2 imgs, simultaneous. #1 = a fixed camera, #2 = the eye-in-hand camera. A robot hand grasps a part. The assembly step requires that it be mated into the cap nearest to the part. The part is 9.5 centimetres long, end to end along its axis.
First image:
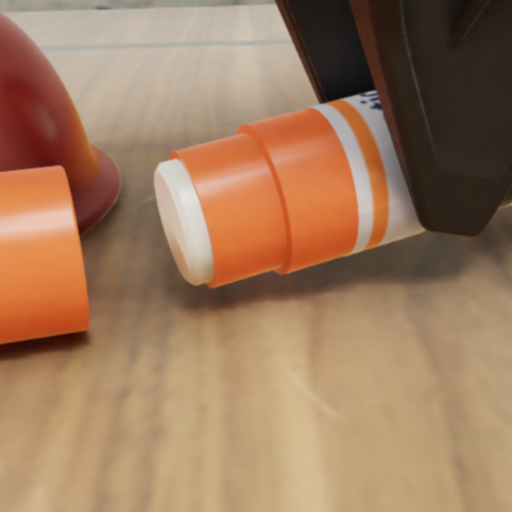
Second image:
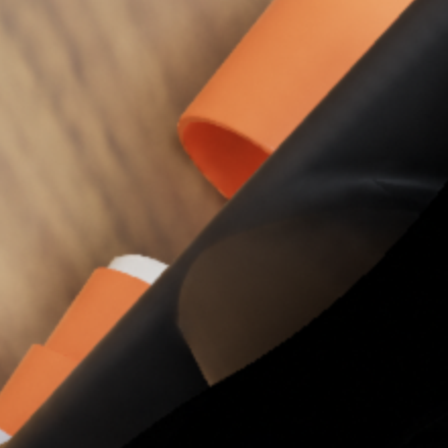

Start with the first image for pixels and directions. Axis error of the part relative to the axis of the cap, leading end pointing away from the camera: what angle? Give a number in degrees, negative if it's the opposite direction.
2

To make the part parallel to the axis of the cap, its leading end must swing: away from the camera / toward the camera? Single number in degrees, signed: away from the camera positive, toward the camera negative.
-2

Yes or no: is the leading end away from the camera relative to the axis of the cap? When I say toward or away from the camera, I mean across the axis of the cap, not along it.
yes

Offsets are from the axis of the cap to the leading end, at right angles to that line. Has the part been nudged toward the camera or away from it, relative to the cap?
Away from it

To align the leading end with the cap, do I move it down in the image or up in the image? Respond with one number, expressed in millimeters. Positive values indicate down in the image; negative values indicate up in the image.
1.4

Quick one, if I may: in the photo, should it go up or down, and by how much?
Down, 1.4 mm
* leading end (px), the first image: (171, 226)
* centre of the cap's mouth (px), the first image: (75, 248)
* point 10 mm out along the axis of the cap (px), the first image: (137, 240)
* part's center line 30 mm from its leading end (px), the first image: (337, 180)
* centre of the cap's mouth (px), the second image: (257, 186)
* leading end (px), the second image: (183, 298)
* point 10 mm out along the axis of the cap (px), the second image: (203, 251)
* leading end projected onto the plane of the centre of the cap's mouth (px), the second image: (268, 195)
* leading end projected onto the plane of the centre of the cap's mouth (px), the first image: (73, 239)
